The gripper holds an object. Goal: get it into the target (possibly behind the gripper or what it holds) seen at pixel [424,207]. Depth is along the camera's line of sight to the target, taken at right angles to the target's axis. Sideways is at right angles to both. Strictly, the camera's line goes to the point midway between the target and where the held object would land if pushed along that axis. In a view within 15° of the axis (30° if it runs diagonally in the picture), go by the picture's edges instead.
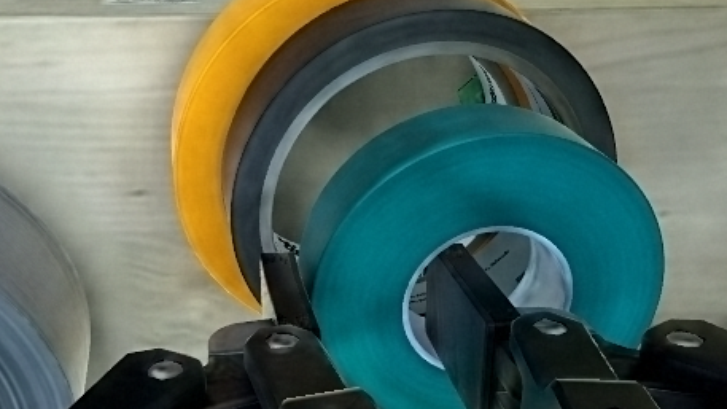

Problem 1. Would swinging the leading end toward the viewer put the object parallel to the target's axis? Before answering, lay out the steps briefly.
Leading end at (458, 259)
10 mm back along its center line: (472, 280)
If it were straight, that would be at (473, 283)
The difference has a component of 2.8 px toward the viewer
At about 3.71 px/mm, that's 2.8 / 3.71 = 0.8 mm
Its back end leans asin(0.8 / 10) = 5° that way, so its leading end points away from the viewer
So: yes
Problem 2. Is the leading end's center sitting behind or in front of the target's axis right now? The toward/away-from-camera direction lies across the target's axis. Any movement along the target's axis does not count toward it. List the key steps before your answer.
Leading end at (458, 259), target at (424, 207)
Gap along the axis ≈ 17.3 mm
Pushed straight in, it lands at (434, 222)
Its miss has a component of 18.2 px away from the viewer
Scale that way ≈ 3.47 px/mm
Offset = 18.2 / 3.47 = 5.2 mm
So: behind
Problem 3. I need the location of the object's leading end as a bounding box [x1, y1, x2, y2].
[297, 103, 617, 390]
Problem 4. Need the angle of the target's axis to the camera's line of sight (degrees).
33°
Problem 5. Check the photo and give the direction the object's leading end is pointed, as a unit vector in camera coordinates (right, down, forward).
[-0.06, -0.43, 0.90]
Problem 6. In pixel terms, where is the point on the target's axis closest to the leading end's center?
(447, 243)
